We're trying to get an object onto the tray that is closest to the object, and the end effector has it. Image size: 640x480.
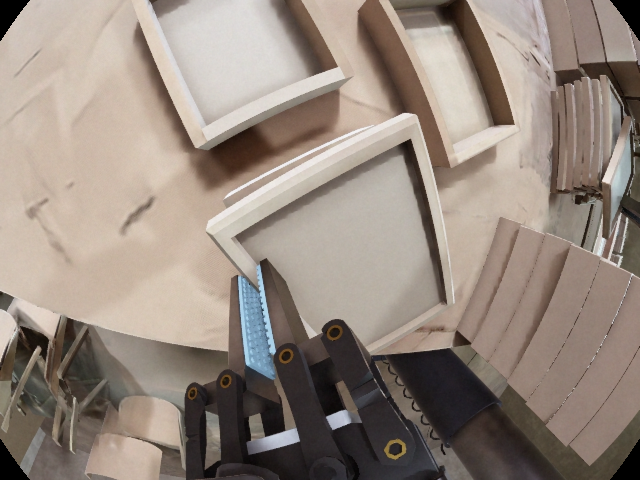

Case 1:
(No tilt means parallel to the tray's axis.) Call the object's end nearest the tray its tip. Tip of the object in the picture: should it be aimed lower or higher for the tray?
lower
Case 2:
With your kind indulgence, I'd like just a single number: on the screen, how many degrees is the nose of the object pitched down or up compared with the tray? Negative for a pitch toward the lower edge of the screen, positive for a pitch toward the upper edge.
+12°
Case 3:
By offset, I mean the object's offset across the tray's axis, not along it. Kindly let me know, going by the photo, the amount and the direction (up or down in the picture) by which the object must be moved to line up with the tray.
Down, 1.8 mm
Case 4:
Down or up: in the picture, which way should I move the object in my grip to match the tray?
down
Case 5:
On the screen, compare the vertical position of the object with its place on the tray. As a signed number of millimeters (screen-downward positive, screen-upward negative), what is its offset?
-1.8 mm
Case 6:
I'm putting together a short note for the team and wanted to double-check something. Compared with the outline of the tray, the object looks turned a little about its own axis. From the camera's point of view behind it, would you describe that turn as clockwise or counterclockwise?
Counterclockwise
